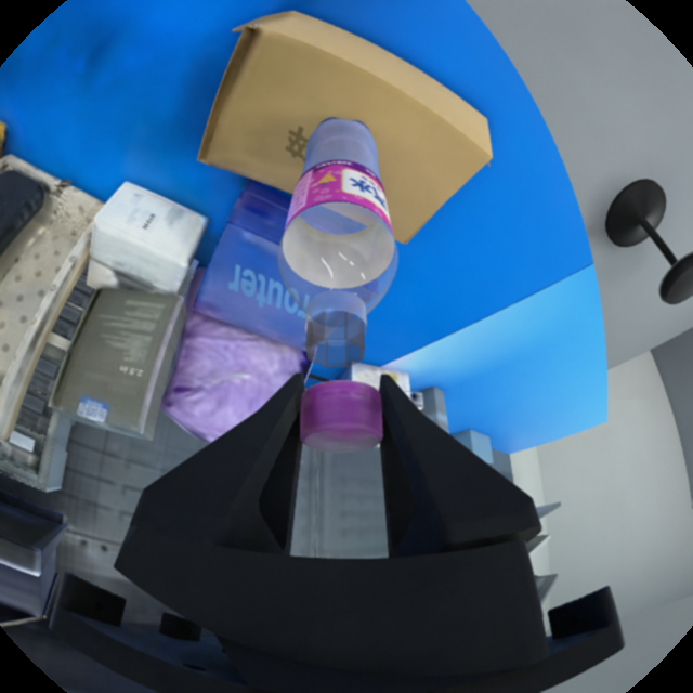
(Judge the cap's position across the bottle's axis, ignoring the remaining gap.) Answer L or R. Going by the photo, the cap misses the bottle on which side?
R
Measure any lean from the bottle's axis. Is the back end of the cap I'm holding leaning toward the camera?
Yes.
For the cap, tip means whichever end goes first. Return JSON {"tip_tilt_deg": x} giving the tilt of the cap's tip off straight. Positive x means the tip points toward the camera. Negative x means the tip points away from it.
{"tip_tilt_deg": -4.3}
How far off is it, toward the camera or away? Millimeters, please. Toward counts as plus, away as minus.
-2 mm
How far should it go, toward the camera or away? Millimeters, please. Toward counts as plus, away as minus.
+2 mm
